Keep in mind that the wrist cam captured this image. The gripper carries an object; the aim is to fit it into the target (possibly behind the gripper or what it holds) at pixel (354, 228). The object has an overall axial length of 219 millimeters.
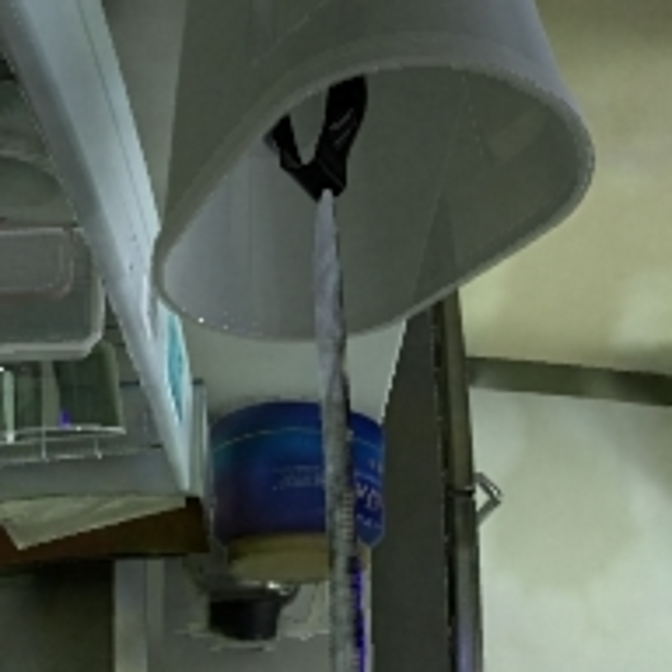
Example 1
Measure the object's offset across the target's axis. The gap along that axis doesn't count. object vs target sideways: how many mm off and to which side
8.3 mm, left

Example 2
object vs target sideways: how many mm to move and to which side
8.3 mm, right

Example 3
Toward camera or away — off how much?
20.3 mm toward the camera.

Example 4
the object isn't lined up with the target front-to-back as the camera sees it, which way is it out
forward, toward the camera

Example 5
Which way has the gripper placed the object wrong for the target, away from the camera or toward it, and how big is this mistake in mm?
Toward the camera, 20.3 mm.

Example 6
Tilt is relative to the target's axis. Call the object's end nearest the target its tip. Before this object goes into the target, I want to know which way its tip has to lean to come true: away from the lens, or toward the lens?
Toward the lens

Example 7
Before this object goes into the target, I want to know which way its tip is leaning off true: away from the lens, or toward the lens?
Away from the lens

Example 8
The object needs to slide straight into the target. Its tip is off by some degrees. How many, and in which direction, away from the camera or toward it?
13.0 degrees, away from the camera.
